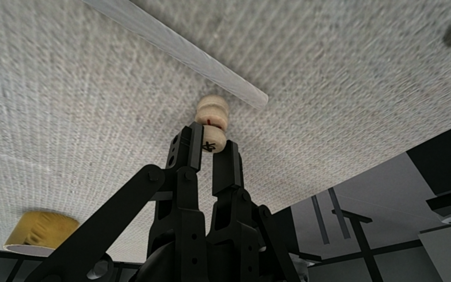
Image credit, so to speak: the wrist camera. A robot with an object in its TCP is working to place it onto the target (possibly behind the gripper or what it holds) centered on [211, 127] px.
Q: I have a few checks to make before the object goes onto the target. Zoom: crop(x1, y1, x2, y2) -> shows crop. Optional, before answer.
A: crop(170, 70, 270, 170)
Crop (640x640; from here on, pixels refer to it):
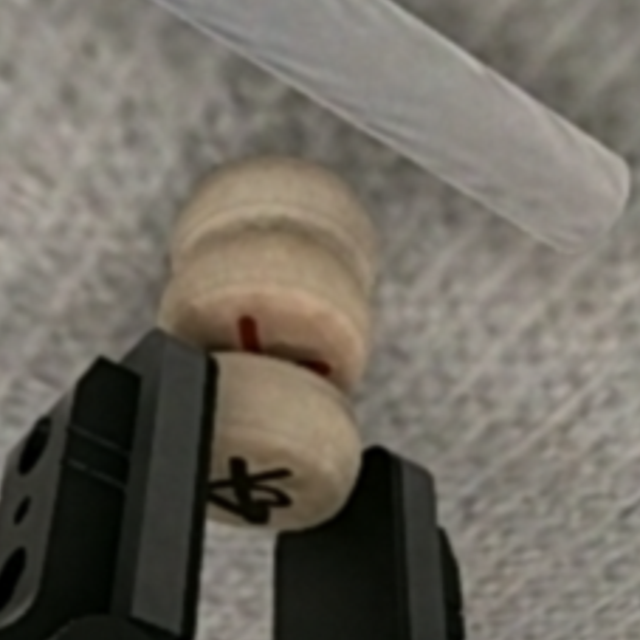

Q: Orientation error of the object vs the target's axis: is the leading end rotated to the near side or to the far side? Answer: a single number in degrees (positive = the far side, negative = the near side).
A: -11

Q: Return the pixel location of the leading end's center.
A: (259, 403)

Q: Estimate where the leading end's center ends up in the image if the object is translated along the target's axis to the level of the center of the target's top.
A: (260, 383)

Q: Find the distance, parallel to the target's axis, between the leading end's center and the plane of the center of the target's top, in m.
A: 0.0032 m

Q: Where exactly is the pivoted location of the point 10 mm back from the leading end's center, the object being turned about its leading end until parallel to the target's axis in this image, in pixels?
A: (254, 470)

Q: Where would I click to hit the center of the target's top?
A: (263, 365)

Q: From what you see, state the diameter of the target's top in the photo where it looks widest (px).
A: 201 px

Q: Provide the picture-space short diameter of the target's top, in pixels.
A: 138 px

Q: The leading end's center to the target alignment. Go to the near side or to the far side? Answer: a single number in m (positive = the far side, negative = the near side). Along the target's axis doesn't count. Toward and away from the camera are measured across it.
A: -0.0031

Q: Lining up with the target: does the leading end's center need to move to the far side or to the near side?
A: Near side
